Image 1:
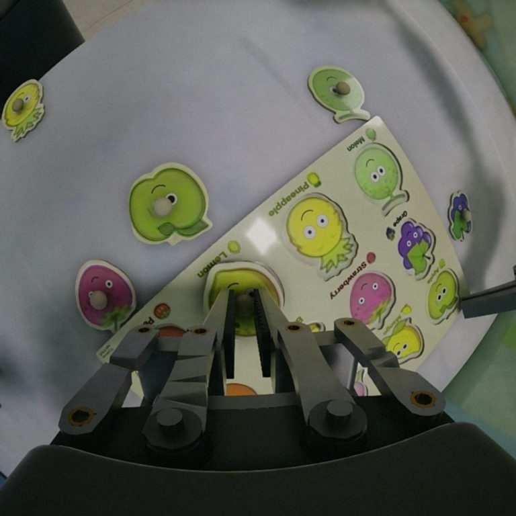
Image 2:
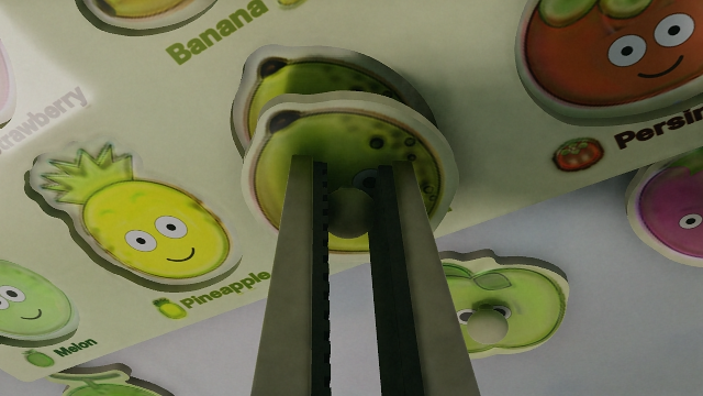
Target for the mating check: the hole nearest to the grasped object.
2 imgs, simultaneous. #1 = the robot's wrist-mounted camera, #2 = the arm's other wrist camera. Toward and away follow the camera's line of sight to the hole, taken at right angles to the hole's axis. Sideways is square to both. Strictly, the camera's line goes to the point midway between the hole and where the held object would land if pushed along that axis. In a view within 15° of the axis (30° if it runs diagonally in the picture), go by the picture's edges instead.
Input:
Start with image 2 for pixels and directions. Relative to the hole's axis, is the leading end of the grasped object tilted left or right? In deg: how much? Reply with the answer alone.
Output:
left, 6.4 deg
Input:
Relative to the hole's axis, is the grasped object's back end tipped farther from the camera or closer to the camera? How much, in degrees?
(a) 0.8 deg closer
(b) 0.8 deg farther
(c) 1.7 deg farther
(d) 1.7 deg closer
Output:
d
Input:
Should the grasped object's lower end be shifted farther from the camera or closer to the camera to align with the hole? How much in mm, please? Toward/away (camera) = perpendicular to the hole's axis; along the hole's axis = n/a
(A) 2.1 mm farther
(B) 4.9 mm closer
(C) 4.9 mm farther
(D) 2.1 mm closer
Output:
D
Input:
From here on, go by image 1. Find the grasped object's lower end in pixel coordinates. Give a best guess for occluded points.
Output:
(243, 301)
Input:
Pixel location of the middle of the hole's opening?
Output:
(248, 299)
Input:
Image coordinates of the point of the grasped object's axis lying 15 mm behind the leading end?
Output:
(244, 308)
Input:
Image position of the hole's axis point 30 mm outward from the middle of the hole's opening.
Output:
(256, 312)
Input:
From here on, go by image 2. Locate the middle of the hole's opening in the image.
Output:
(332, 138)
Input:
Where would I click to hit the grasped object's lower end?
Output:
(348, 181)
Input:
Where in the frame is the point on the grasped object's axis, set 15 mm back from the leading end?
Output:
(350, 227)
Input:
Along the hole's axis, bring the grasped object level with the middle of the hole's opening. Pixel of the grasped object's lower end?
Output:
(352, 147)
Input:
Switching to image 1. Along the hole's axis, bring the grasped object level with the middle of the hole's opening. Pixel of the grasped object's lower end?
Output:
(241, 296)
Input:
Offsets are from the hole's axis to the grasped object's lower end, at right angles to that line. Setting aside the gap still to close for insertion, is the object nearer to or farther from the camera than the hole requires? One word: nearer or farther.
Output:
nearer
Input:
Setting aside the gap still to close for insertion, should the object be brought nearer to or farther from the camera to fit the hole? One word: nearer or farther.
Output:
farther
